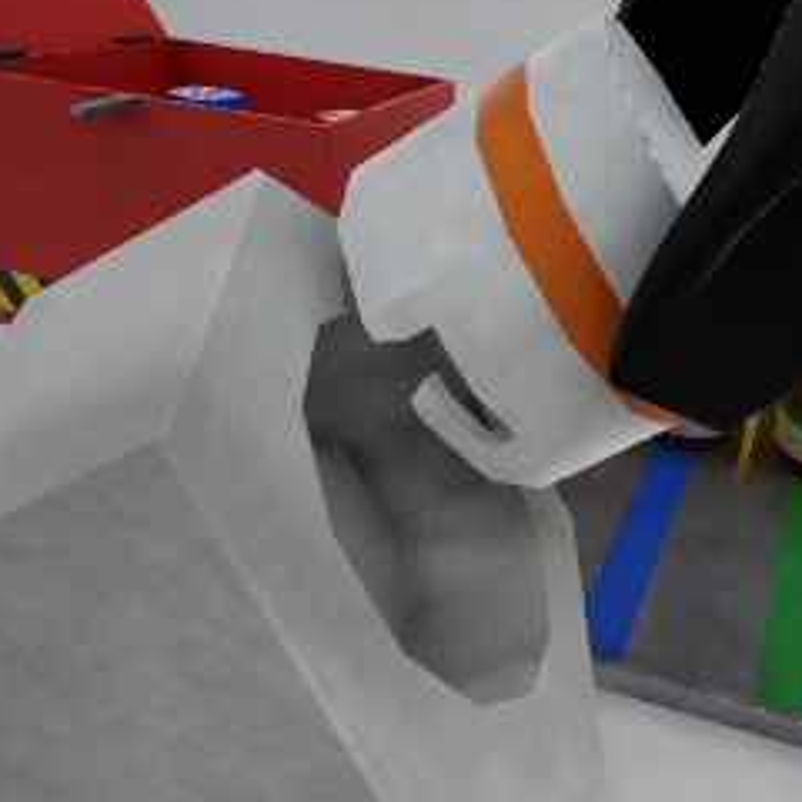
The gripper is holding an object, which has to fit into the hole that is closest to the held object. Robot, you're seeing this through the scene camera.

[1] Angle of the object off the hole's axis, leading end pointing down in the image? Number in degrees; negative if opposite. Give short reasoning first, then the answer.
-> Leading end at (466, 323)
30 mm back along its center line: (609, 244)
If it were straight, that would be at (615, 248)
The difference has a component of 5.4 px up in the image
At about 5.89 px/mm, that's 5.4 / 5.89 = 0.9 mm
Its back end leans asin(0.9 / 30) = 2° that way, so its leading end points down in the image
Final answer: 2
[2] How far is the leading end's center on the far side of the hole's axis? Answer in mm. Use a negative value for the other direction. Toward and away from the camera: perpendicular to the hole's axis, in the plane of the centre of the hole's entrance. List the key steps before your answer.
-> Leading end at (466, 323), hole at (446, 493)
Gap along the axis ≈ 7.5 mm
Pushed straight in, it lands at (430, 341)
Its miss has a component of 52.9 px farther from the camera
Scale that way ≈ 2.39 px/mm
Offset = 52.9 / 2.39 = 22.1 mm
Final answer: 22.1
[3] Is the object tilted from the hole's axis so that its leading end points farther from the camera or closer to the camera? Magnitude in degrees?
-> farther, 6 degrees
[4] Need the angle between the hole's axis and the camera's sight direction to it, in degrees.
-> 65 degrees
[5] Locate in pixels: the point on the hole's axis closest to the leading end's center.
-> (487, 474)
